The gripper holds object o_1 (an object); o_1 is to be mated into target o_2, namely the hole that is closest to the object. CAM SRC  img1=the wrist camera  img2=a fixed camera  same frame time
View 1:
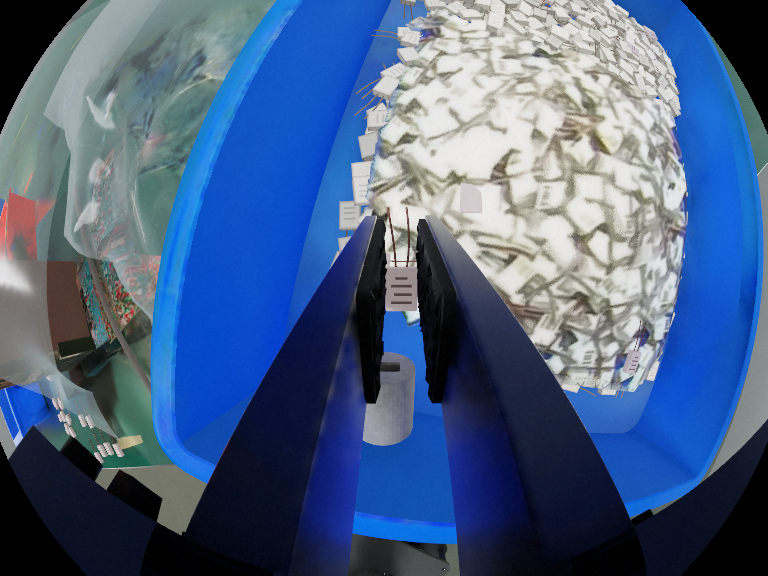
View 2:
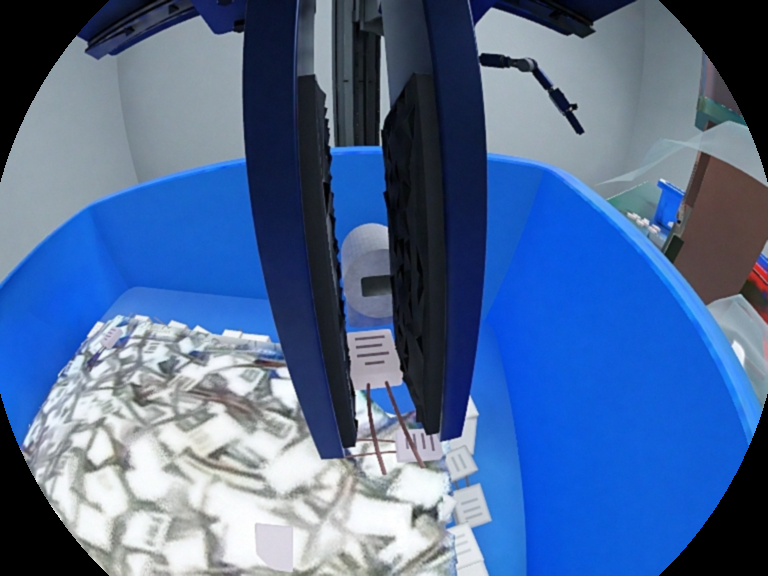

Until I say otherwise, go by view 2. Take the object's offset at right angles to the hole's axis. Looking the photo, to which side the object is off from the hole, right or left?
Left

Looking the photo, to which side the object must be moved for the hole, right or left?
Right

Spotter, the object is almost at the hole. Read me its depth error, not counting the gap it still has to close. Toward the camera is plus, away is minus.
-1 mm

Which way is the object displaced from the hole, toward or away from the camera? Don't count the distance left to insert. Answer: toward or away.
away

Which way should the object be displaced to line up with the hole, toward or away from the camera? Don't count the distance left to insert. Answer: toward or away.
toward
